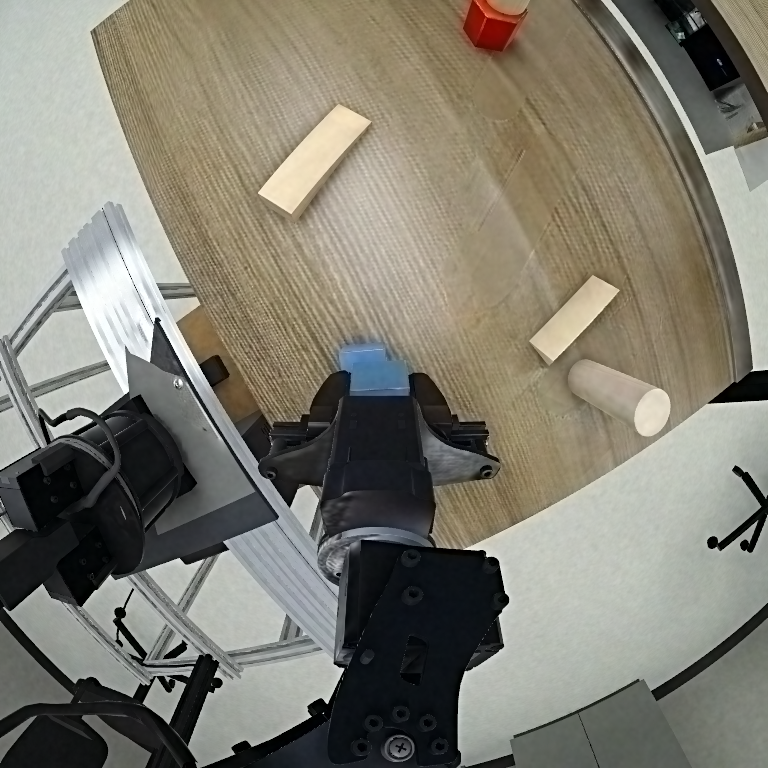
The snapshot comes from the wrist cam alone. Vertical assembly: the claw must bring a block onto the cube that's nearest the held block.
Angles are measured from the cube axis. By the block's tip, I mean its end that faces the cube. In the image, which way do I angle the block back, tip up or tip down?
Tip down
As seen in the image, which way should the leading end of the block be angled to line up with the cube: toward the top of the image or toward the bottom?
bottom
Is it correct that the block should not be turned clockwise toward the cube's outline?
Yes
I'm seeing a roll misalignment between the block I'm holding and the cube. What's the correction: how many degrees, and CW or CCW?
3° CCW
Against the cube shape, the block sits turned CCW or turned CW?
CW
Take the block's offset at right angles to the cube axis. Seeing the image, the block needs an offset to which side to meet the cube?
The left
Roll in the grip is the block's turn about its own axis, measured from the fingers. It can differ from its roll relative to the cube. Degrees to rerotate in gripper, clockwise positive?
+3°
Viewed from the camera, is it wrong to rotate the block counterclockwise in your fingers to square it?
Yes
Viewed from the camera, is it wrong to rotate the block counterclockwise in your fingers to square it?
Yes
